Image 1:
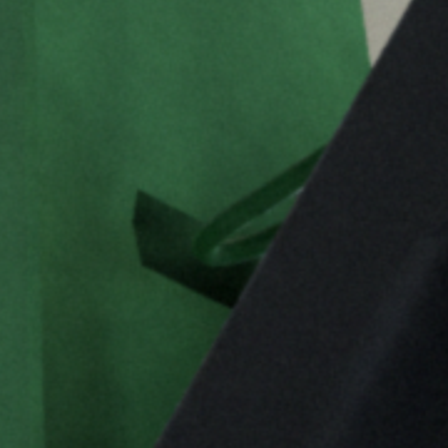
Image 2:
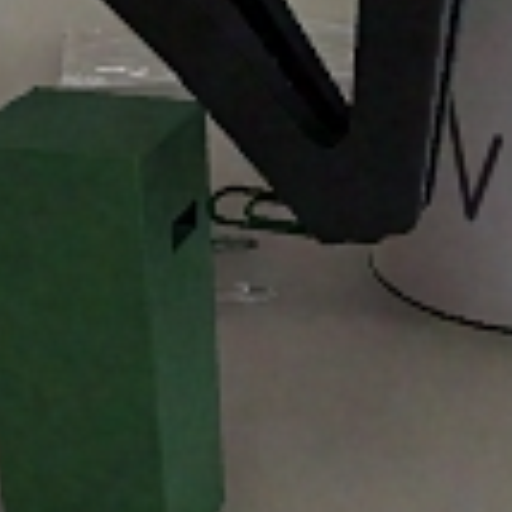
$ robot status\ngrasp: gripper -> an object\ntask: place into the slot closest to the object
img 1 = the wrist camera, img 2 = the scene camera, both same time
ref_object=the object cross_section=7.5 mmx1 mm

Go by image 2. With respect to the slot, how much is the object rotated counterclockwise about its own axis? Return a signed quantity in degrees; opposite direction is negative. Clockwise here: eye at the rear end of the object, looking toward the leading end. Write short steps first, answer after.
Across its leading end, its midline runs from [201, 217] to [214, 187]
Matched to the slot, that would run from [200, 209] to [215, 195]
So it's rolled about 27° counterclockwise
So: 27
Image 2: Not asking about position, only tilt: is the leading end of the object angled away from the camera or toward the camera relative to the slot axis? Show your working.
If it were straight, the object would be seen about 71° from end-on
It's seen about 69° from end-on
Its rear end leans 71 - 69 = 2° toward the camera, so its leading end points away from the camera
So: Away
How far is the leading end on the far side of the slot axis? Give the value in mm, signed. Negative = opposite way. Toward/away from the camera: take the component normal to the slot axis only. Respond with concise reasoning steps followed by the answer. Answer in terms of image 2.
Image 2: leading end at [208, 202], slot at [185, 225]
Image 1: leading end at [209, 259], slot at [217, 265]
Let g be the gap along the axis, d the offset away from image 2's camera, and s the offset downward in image 2
s ≈ -3.6 mm
In image 2 it looks 3.0 mm out along the axis: 0.94 g + 0.34 d = 3.0
In image 1 it looks -0.4 mm across the axis (down is positive): -0.93 d - 0.36 s = -0.4
Solving: g = 2.5 mm, d = 1.8 mm
So: 1.8
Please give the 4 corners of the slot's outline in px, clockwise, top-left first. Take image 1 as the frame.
[130, 185], [293, 268], [301, 343], [134, 262]
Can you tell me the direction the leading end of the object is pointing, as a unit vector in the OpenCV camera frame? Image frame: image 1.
[-0.78, 0.52, 0.34]
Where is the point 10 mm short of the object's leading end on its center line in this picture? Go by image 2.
[274, 211]
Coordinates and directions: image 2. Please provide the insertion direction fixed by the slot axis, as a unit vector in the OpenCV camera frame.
[-0.98, -0.11, 0.17]
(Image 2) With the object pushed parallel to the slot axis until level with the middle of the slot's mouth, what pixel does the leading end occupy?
[191, 200]
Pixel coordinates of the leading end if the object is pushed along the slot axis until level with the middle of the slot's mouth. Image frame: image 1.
[171, 285]
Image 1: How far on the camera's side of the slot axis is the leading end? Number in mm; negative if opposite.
4.0
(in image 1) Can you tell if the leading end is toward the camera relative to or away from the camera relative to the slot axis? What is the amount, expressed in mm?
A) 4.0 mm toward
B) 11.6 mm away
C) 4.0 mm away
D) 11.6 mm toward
A
